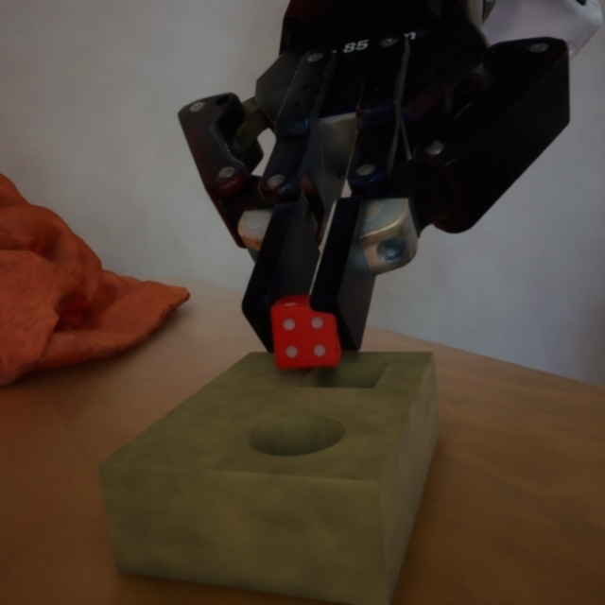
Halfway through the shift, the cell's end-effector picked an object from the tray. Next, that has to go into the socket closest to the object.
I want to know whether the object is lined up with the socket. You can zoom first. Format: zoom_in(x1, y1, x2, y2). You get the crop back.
zoom_in(210, 240, 480, 510)
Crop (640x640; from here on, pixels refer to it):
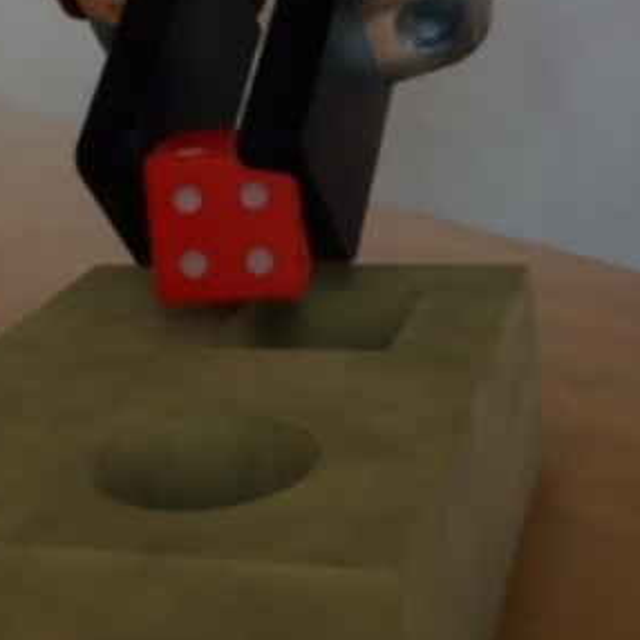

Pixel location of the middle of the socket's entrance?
(317, 318)

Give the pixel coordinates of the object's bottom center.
(238, 281)

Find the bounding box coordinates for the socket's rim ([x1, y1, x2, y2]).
[202, 289, 425, 351]

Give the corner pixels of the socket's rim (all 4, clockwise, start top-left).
(258, 289), (425, 290), (387, 351), (202, 347)

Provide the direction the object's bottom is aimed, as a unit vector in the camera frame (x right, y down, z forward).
[0.09, 0.98, 0.19]

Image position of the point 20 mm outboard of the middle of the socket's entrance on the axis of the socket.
(301, 131)

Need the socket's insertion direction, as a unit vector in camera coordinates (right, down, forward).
[0.10, 0.98, 0.20]

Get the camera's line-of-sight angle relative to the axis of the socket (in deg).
72 degrees

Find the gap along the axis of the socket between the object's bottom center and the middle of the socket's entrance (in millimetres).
3.1 mm

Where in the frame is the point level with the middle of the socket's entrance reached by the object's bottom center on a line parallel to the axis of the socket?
(241, 309)

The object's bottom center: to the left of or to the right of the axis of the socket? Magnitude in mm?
Left, 8.0 mm

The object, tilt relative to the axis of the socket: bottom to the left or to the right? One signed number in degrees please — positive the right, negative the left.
-1

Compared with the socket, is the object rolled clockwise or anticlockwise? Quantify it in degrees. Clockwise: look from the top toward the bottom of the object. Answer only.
Anticlockwise, 12 degrees

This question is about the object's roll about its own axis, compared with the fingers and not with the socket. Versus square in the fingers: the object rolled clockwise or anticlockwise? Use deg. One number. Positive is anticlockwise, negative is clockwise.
15

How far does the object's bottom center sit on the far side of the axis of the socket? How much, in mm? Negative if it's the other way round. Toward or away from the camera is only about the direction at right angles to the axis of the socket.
5.4
